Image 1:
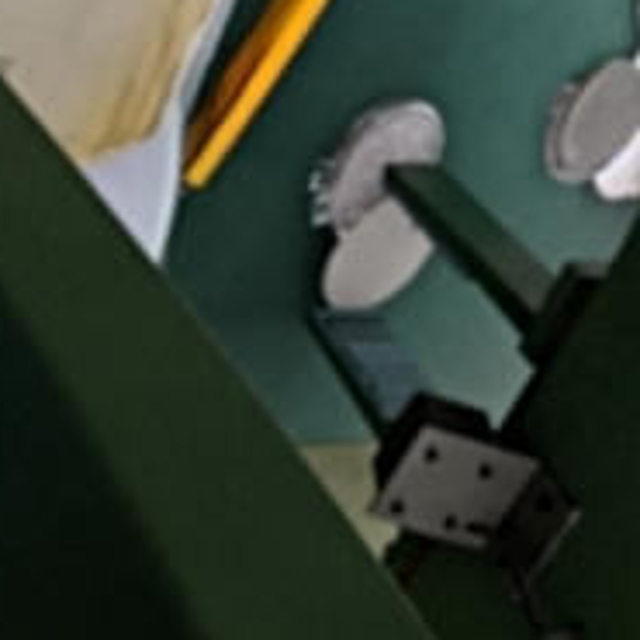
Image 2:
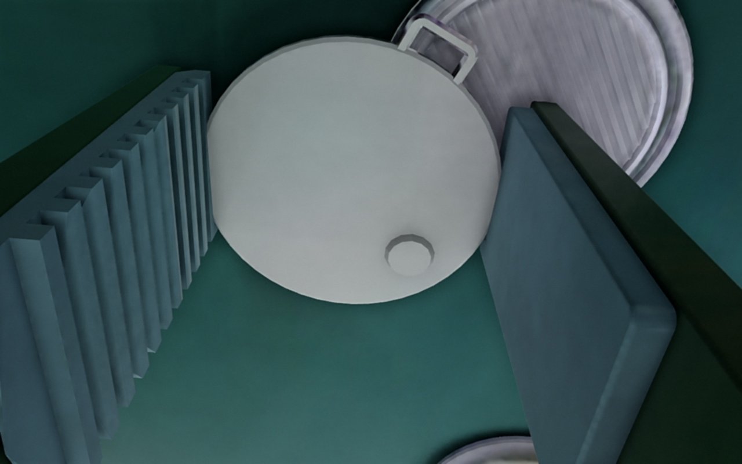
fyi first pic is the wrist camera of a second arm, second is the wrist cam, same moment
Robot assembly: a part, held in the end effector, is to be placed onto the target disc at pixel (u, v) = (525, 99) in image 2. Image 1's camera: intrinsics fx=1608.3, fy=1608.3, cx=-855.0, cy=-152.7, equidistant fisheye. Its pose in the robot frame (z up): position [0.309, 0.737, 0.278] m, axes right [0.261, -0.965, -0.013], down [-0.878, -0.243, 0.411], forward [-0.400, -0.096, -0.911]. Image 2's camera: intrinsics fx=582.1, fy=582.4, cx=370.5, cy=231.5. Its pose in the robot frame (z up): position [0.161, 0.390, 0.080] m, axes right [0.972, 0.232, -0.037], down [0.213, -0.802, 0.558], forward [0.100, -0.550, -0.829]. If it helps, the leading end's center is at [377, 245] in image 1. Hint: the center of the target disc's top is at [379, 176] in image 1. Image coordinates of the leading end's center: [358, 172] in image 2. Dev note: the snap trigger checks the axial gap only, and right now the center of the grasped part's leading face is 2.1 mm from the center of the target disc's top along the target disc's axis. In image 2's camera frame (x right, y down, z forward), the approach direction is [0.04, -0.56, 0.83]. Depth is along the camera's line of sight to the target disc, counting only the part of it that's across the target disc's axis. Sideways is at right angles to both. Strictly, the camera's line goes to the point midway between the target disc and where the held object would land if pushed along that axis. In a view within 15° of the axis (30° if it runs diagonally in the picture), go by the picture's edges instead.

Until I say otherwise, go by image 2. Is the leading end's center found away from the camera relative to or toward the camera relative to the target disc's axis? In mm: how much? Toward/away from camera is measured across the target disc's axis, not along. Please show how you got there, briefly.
Image 2: leading end at [358, 172], target disc at [525, 99]
Image 1: leading end at [377, 245], target disc at [379, 176]
Let g be the gap along the axis, d the offset away from image 2's camera, and s the offset to the right in image 2
s ≈ -23.9 mm
In image 2 it looks -2.0 mm out along the axis: 0.41 g + 0.85 d + 0.32 s = -2.0
In image 1 it looks 13.5 mm out along the axis: 0.82 g + 0.42 d - 0.39 s = 13.5
Solving: g = 2.2 mm, d = 5.6 mm
=> 5.6 mm away
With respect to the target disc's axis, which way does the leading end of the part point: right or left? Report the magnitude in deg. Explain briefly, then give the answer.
Leading end at [358, 172]
10 mm back along its center line: [352, 209]
If it were straight, that would be at [353, 209]
The difference has a component of 1.0 px left
At about 7.79 px/mm, that's 1.0 / 7.79 = 0.1 mm
Its rear end leans asin(0.1 / 10) = 1° that way, so its leading end points right
=> 1° right
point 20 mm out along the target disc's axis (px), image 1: [418, 219]
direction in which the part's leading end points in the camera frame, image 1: [0.02, -0.42, 0.91]
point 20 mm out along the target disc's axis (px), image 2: [560, 170]
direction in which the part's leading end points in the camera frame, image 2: [0.05, -0.55, 0.83]
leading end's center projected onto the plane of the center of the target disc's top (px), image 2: [358, 165]
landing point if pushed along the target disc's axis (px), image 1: [373, 241]
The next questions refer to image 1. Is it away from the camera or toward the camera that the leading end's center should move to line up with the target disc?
toward
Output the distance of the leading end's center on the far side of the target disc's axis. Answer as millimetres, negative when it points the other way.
20.7
